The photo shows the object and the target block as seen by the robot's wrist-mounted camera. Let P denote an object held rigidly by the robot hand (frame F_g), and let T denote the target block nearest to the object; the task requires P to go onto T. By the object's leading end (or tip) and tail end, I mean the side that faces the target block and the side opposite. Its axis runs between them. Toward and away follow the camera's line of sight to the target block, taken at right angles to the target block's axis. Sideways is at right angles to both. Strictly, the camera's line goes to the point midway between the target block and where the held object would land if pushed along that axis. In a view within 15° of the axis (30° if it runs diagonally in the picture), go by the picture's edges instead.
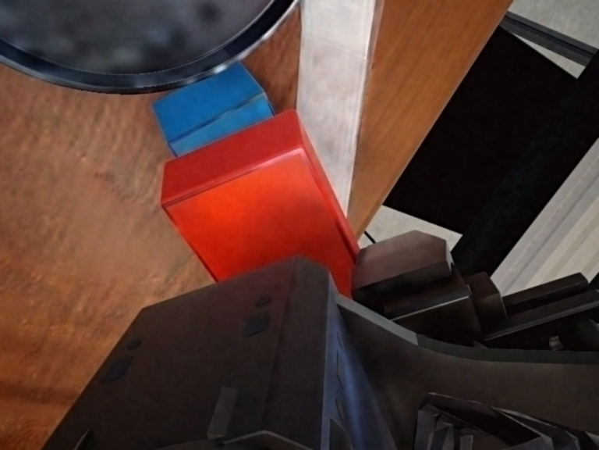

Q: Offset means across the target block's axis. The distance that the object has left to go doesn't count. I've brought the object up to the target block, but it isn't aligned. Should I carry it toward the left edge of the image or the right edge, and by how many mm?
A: The left edge, 0.8 mm
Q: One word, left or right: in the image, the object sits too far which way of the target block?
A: right
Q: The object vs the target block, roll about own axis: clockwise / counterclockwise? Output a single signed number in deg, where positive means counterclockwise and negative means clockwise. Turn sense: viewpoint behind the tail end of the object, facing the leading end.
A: 2
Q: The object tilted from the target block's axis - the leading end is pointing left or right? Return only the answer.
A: Right
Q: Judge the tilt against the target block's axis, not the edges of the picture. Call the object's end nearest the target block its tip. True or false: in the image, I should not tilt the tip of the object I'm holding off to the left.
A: False
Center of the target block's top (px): [259, 200]
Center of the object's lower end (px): [309, 278]
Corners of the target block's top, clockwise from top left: [165, 143], [265, 89], [335, 245], [255, 289]
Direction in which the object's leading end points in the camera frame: [-0.12, -0.63, 0.77]
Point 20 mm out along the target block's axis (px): [282, 238]
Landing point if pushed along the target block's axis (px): [261, 198]
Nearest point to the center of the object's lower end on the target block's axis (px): [307, 280]
